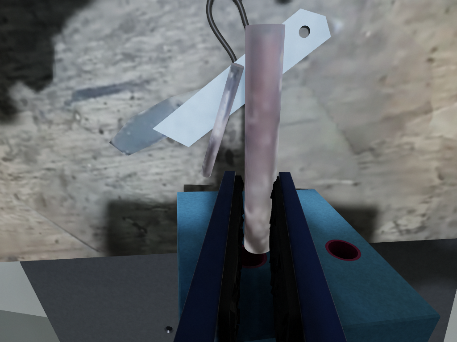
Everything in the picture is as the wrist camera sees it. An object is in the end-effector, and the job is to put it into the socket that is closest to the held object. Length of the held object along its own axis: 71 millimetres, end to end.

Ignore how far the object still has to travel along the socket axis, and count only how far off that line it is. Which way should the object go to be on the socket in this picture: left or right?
left
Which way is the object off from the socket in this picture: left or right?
right
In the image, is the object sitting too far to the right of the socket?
Yes
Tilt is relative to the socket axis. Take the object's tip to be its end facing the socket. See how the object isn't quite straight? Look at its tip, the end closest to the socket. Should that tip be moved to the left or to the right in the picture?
Left
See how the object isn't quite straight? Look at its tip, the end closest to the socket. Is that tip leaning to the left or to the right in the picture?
Right
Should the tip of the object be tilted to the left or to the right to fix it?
The tip should be tilted to the left.
